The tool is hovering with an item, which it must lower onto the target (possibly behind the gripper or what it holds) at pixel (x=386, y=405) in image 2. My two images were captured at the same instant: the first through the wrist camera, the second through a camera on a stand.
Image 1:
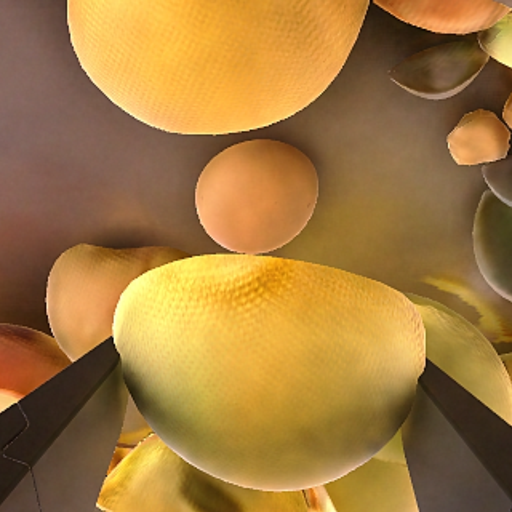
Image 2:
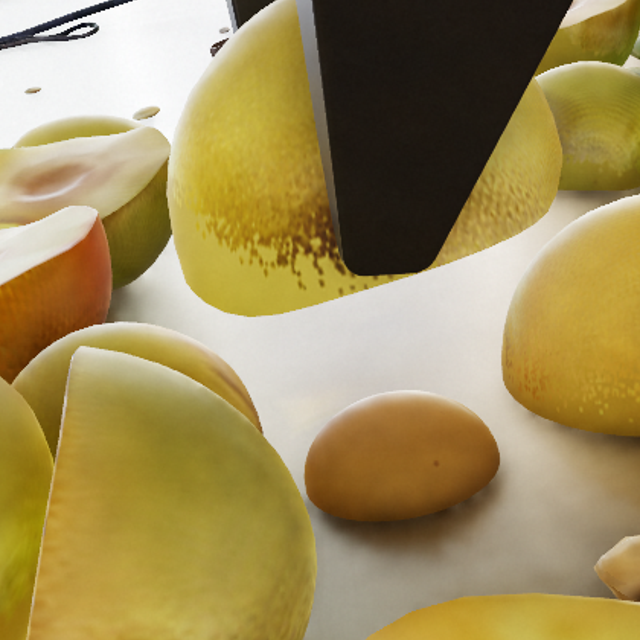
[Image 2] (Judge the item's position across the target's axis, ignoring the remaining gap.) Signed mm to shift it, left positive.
3.2 mm
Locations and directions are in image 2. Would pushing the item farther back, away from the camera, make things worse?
No
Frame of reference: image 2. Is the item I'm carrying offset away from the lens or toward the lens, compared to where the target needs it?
It's offset toward the lens.
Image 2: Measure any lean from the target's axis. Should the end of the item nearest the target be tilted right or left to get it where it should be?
left
